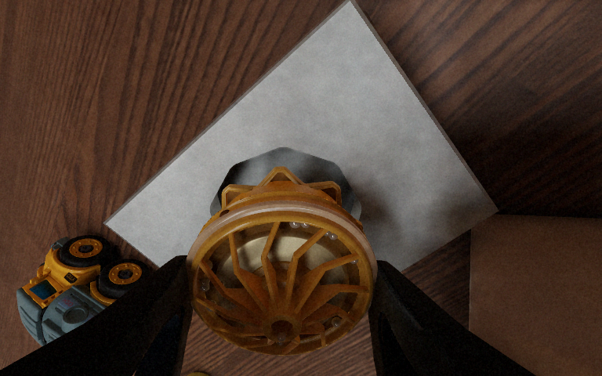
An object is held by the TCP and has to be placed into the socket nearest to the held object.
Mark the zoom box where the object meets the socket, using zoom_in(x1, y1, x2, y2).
zoom_in(90, 76, 390, 376)
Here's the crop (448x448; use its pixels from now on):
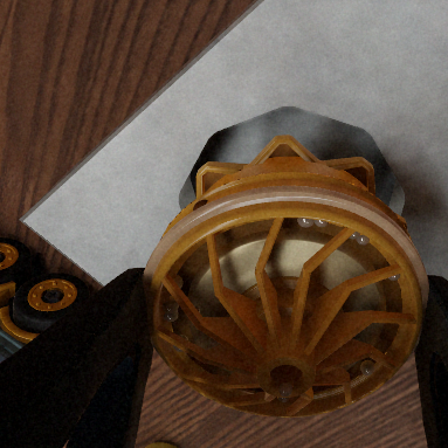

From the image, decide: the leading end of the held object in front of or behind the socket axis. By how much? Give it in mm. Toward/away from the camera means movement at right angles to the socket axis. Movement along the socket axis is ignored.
behind, 2.3 mm

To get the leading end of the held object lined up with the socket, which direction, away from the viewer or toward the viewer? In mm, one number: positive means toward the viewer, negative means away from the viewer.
2.3

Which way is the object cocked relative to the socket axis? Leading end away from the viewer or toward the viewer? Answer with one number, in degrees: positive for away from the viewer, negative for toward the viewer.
-3

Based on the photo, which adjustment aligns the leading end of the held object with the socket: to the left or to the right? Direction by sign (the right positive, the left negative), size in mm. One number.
0.5
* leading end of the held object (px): (288, 241)
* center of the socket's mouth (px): (292, 214)
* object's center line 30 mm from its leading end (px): (283, 348)
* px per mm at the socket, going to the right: 4.4
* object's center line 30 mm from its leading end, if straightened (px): (281, 341)
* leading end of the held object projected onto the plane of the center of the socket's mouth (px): (289, 223)
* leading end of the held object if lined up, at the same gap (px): (291, 232)
